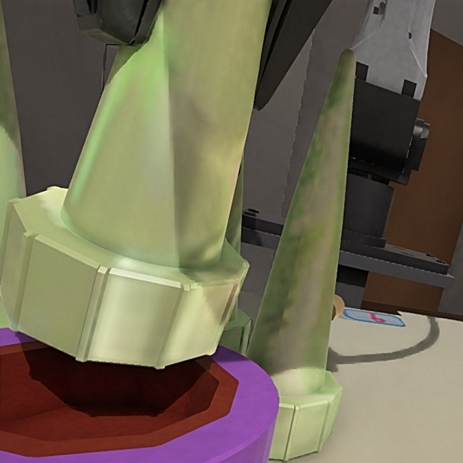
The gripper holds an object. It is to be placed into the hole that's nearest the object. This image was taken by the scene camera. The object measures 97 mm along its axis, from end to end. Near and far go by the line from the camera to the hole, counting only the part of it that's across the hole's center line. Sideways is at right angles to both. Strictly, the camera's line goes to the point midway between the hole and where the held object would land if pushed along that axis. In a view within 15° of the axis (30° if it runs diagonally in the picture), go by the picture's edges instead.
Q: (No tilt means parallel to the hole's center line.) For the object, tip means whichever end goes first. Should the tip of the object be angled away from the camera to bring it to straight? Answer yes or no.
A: no
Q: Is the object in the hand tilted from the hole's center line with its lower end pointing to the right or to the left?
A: left
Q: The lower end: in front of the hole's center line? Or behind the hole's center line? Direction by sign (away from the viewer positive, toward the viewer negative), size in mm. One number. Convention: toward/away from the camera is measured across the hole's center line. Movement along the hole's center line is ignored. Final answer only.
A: 9.4
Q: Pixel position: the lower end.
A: (125,313)
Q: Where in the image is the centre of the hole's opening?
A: (104,382)
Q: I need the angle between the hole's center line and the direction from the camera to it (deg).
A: 63.0 degrees
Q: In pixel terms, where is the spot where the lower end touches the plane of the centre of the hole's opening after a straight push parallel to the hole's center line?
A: (121,359)
